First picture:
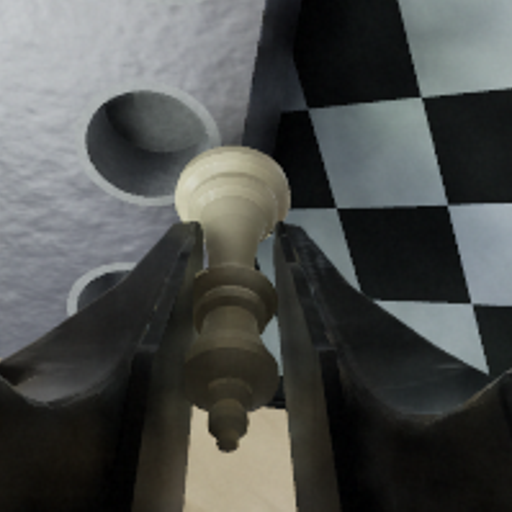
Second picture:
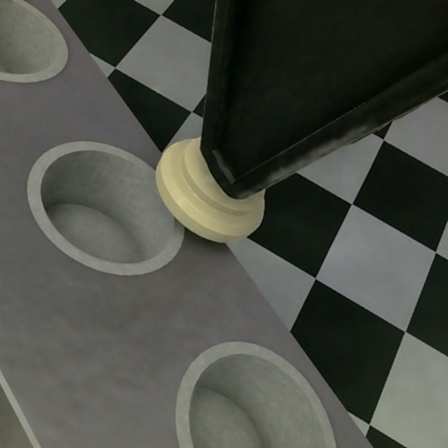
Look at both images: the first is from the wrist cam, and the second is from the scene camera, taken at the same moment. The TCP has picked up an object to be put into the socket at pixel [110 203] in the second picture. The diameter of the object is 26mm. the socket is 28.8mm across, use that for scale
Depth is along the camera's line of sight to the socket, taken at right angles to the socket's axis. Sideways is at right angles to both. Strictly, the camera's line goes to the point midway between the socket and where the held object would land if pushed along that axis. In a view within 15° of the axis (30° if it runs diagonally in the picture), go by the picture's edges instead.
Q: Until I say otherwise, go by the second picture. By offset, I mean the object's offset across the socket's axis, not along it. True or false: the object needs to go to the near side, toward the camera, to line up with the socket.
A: True
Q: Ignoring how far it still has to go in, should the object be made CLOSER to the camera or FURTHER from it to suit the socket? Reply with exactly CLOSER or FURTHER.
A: CLOSER
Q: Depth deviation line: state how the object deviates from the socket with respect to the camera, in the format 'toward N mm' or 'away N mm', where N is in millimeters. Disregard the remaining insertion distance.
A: away 15.1 mm
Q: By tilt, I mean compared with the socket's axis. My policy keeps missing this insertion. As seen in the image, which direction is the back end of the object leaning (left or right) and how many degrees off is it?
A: Right, 2 degrees
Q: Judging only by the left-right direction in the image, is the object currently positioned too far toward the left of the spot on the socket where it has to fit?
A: No
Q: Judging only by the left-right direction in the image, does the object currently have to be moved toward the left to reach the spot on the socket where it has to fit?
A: Yes
